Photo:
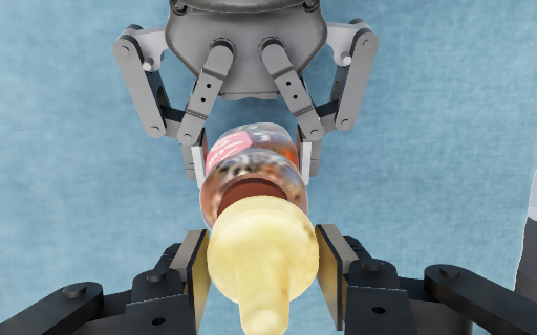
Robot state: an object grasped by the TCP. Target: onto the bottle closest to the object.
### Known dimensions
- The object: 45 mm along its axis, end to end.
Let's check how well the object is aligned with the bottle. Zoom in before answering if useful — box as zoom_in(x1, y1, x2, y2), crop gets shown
zoom_in(120, 95, 360, 335)
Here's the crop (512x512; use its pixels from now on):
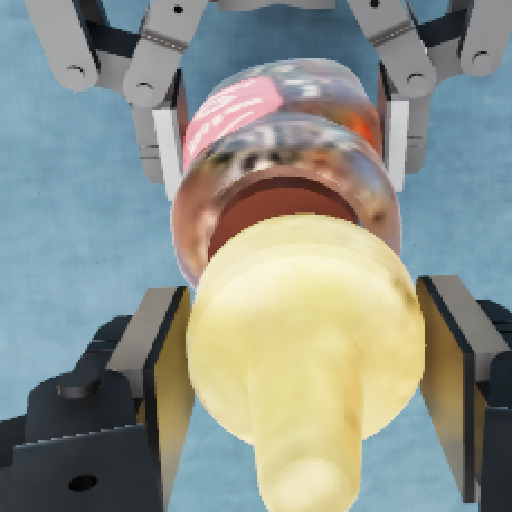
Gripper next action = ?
Move the object 2.9 mm left and 3.0 mm away from the camera. Then push it straight on.
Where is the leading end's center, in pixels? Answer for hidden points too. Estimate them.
(305, 315)
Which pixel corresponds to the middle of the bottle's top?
(288, 265)
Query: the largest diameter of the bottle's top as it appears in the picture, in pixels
163 px
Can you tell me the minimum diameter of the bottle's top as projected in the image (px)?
148 px
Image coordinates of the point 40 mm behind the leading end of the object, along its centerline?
(310, 456)
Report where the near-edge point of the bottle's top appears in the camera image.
(283, 187)
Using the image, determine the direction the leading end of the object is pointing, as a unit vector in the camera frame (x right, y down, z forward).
[-0.03, -0.29, 0.96]
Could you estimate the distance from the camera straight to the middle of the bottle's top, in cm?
18.1 cm
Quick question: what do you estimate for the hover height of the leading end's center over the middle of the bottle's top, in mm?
30.7 mm
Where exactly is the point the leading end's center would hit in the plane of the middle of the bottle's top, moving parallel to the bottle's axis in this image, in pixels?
(300, 252)
